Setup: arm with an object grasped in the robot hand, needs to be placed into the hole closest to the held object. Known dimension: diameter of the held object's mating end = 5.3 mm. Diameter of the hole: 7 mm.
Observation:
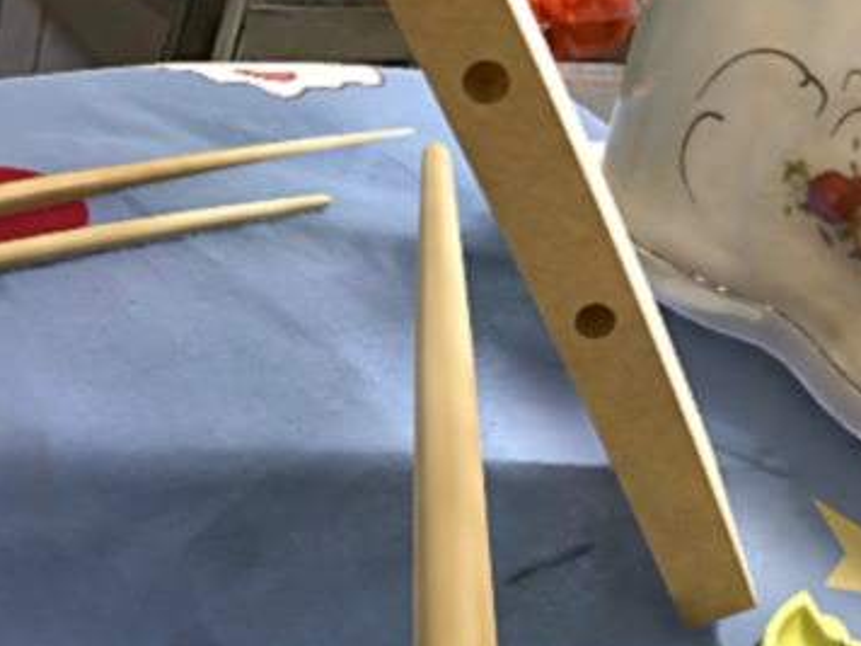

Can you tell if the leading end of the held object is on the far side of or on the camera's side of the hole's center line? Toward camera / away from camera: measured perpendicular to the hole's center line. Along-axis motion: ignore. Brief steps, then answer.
Leading end at (435, 152), hole at (486, 82)
Gap along the axis ≈ 16.1 mm
Pushed straight in, it lands at (435, 111)
Its miss has a component of 26.2 px away from the camera
Scale that way ≈ 6.21 px/mm
Offset = 26.2 / 6.21 = 4.2 mm
=> Far side
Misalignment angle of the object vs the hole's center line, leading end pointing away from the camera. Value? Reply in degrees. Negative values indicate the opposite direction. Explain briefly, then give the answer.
If it were straight, the object would be seen about 23° from end-on
It's seen about 23° from end-on
Its rear end leans 23 - 23 = 0°
=> 0
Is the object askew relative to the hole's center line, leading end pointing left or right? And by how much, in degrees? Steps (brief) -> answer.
Leading end at (435, 152)
50 mm back along its center line: (443, 352)
If it were straight, that would be at (436, 349)
The difference has a component of 7.0 px right
At about 10.05 px/mm, that's 7.0 / 10.05 = 0.7 mm
Its rear end leans asin(0.7 / 50) = 1° that way, so its leading end points left
=> Left, 1°
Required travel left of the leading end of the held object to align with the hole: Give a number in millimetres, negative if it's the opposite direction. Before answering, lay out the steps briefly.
Leading end at (435, 152), hole at (486, 82)
Gap along the axis ≈ 16.1 mm
Pushed straight in, it lands at (435, 111)
Its miss has a component of 51.9 px left
Scale that way ≈ 6.74 px/mm
Offset = 51.9 / 6.74 = 7.7 mm
=> -7.7
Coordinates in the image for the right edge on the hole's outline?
(510, 81)
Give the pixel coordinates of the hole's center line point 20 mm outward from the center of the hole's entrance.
(492, 131)
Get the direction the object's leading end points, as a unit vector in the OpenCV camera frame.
[-0.03, -0.64, 0.77]
